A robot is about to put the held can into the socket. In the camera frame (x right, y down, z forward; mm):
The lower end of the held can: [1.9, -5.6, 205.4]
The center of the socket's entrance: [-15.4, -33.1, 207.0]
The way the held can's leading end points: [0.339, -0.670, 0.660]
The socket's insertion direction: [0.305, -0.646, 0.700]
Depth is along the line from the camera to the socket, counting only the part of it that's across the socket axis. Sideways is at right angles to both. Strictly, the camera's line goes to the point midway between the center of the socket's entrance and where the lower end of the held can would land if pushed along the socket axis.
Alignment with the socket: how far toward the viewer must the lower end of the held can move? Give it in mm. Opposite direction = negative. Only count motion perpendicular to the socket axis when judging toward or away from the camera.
8.2
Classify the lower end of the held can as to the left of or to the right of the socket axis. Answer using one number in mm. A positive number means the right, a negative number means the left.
28.3
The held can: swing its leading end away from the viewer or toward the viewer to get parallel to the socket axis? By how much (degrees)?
Away, 3.2°
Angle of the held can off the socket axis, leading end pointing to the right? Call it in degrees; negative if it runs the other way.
0.9
